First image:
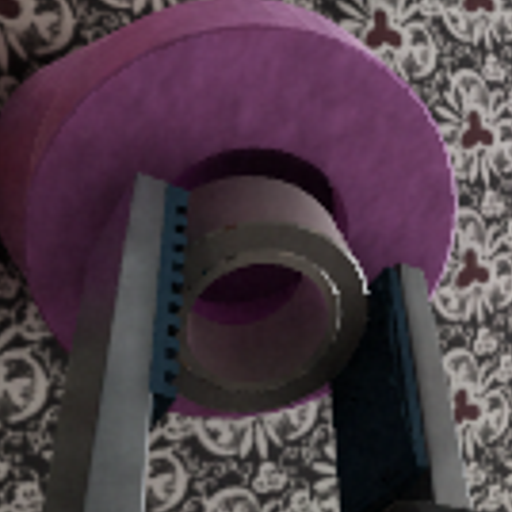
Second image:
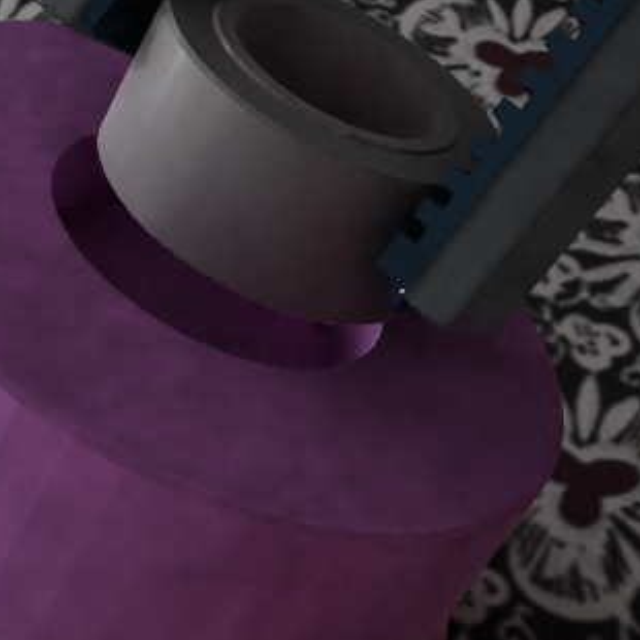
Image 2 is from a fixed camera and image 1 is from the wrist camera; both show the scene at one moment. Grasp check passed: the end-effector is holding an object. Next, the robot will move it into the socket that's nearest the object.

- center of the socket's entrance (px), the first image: [247, 244]
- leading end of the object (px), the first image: [240, 271]
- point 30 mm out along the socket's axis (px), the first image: [278, 329]
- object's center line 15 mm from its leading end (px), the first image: [254, 313]
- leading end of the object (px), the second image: [261, 206]
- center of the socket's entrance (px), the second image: [220, 241]
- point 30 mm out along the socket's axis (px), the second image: [346, 17]
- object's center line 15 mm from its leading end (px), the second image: [323, 97]
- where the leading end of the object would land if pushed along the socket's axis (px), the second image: [243, 238]
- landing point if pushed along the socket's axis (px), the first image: [236, 259]

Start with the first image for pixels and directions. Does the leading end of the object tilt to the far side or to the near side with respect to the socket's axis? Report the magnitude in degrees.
near side, 0.5 degrees

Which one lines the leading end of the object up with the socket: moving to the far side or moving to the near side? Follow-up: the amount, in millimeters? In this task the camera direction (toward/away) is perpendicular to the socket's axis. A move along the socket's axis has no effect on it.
near side, 2 mm

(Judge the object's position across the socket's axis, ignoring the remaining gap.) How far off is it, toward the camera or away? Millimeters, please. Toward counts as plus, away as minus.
-2 mm
